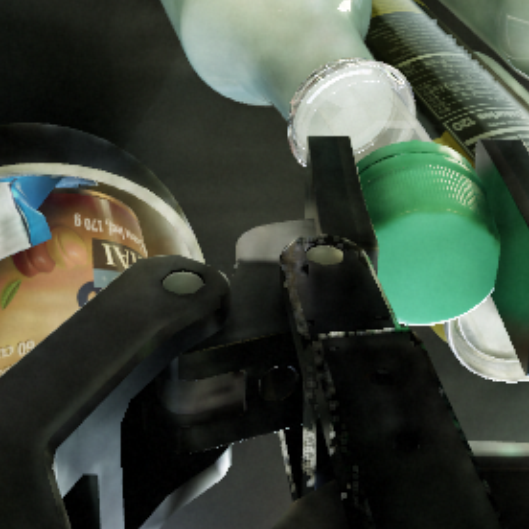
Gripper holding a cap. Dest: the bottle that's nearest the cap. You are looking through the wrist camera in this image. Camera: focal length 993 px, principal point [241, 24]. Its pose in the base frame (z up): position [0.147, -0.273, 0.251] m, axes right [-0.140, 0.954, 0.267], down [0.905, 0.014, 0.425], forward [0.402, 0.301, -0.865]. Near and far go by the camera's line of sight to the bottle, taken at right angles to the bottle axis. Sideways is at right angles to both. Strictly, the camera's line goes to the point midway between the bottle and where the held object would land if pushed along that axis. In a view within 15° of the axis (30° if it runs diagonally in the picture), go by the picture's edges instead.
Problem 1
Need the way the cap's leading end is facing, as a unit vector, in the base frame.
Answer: [-0.06, 0.26, -0.96]
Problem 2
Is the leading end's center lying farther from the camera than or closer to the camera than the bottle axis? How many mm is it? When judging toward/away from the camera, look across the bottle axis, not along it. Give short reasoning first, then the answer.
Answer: Leading end at [409, 199], bottle at [385, 167]
Gap along the axis ≈ 10.5 mm
Pushed straight on, it lands at [385, 166]
Its miss has a component of 0.5 px closer to the camera
Scale that way ≈ 4.16 px/mm
Offset = 0.5 / 4.16 = 0.1 mm
=> 0.1 mm closer
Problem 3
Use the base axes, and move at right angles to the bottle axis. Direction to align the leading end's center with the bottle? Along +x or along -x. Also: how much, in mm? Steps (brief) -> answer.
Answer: Move right ≈ -0.1 mm, along [-0.65, 0.76, 0.00]
Move farther from the camera ≈ 0.1 mm, along [0.76, 0.65, 0.00]
x: -0.1 × -0.65 + 0.1 × 0.76 = 0.1 mm
=> 0.1 mm +x
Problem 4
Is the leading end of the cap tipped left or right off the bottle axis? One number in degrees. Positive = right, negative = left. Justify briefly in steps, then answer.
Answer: Leading end at [409, 199]
10 mm back along its center line: [418, 236]
If it were straight, that would be at [434, 234]
The difference has a component of 14.1 px left
At about 6.03 px/mm, that's 14.1 / 6.03 = 2.3 mm
Its tail end leans asin(2.3 / 10) = 13° that way, so its leading end points right
=> +13
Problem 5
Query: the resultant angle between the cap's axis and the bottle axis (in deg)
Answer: 15
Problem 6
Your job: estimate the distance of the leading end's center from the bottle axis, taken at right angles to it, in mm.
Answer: 0.2
